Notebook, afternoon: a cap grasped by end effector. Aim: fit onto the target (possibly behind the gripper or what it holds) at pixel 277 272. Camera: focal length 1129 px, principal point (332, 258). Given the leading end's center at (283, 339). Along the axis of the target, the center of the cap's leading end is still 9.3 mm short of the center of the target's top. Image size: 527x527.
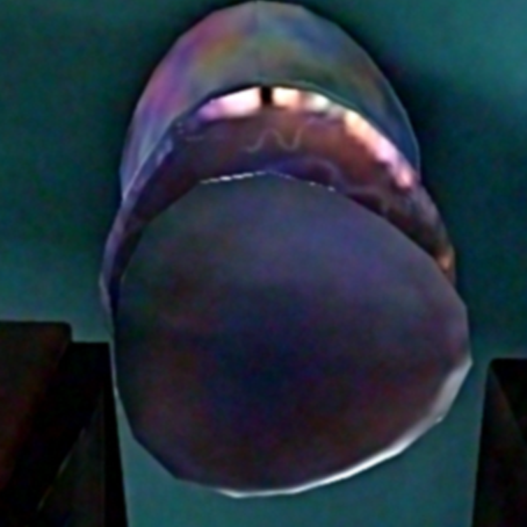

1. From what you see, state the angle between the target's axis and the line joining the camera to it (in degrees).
28

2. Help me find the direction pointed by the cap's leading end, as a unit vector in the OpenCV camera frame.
[-0.05, -0.40, 0.91]

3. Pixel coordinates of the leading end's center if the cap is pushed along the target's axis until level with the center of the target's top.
(278, 263)

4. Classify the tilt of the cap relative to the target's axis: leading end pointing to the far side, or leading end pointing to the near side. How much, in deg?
3° to the far side

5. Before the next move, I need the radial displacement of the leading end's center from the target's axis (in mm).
1
